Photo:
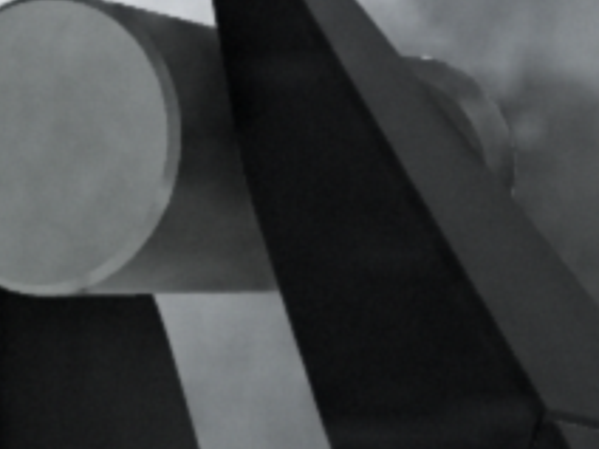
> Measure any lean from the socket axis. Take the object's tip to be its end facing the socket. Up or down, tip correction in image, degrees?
Up 8°
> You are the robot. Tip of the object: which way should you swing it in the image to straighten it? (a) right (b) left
b
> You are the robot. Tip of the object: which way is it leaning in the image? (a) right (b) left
a
